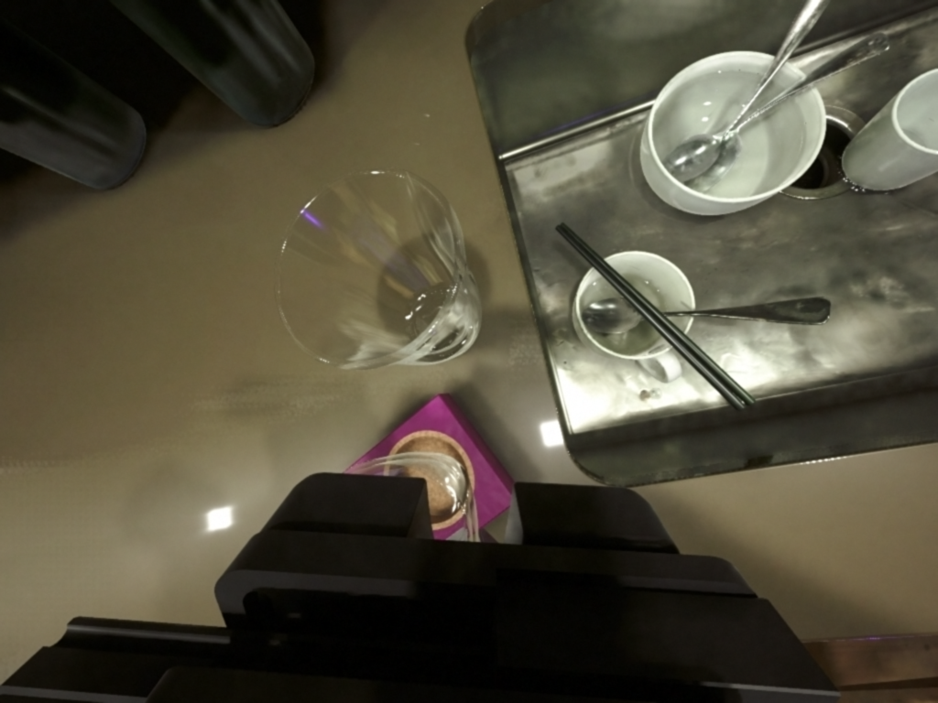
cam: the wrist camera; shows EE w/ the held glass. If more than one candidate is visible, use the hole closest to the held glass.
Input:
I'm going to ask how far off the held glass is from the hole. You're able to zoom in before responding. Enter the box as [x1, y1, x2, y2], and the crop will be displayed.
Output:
[350, 370, 540, 560]
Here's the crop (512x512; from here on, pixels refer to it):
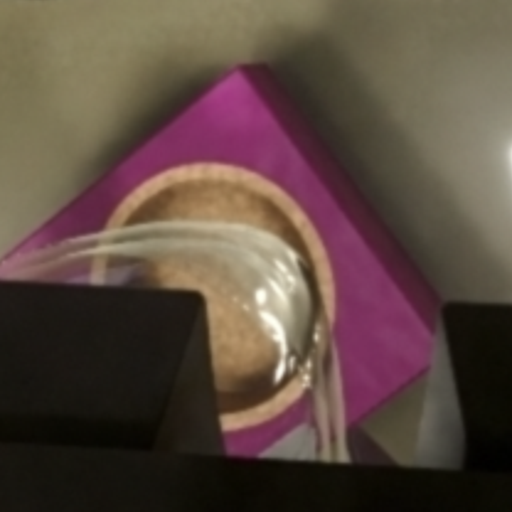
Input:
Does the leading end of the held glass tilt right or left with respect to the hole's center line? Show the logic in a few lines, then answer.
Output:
Leading end at (232, 316)
10 mm back along its center line: (220, 332)
If it were straight, that would be at (218, 330)
The difference has a component of 2.4 px right
At about 4.16 px/mm, that's 2.4 / 4.16 = 0.6 mm
Its tail end leans asin(0.6 / 10) = 3° that way, so its leading end points left
So: left
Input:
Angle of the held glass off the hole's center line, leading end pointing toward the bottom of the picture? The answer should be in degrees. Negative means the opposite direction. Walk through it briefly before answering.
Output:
Leading end at (232, 316)
10 mm back along its center line: (220, 332)
If it were straight, that would be at (218, 330)
The difference has a component of 2.3 px toward the bottom of the picture
At about 4.56 px/mm, that's 2.3 / 4.56 = 0.5 mm
Its tail end leans asin(0.5 / 10) = 3° that way, so its leading end points toward the top of the picture
So: -3
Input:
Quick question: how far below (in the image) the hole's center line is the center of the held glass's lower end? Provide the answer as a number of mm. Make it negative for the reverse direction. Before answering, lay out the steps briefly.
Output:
Leading end at (232, 316), hole at (208, 294)
Gap along the axis ≈ 1.1 mm
Pushed straight in, it lands at (233, 315)
Its miss has a component of 18.8 px toward the bottom of the picture
Scale that way ≈ 4.28 px/mm
Offset = 18.8 / 4.28 = 4.4 mm
So: 4.4
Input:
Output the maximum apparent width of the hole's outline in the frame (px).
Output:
238
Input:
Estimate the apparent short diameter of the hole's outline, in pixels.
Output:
213
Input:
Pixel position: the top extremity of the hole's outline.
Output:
(210, 177)
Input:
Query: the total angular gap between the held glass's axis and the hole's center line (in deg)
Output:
4
